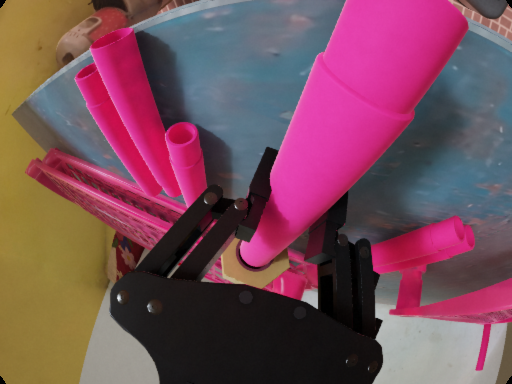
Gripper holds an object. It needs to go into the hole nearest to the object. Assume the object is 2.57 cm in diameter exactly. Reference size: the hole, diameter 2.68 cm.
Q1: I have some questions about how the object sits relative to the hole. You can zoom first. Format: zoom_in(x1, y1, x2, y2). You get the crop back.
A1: zoom_in(220, 200, 320, 300)
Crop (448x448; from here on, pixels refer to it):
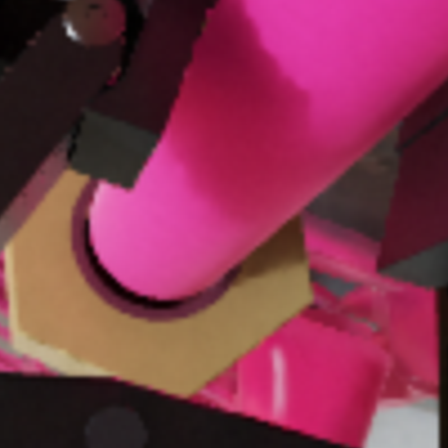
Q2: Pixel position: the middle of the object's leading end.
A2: (164, 225)
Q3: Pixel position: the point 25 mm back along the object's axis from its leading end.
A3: (194, 184)
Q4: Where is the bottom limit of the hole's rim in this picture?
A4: (159, 309)
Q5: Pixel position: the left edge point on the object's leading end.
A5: (89, 222)
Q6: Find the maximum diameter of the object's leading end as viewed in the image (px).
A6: 150
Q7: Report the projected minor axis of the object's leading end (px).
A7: 142
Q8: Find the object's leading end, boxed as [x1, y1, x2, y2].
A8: [89, 154, 238, 299]
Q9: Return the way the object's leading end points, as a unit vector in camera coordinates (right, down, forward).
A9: [-0.17, 0.49, 0.86]
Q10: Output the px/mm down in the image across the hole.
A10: 5.6
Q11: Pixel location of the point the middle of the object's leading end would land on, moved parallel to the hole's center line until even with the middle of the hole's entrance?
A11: (160, 230)
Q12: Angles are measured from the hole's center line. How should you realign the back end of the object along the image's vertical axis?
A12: Tilt it down
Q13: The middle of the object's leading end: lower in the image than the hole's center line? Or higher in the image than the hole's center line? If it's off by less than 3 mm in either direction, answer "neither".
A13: neither
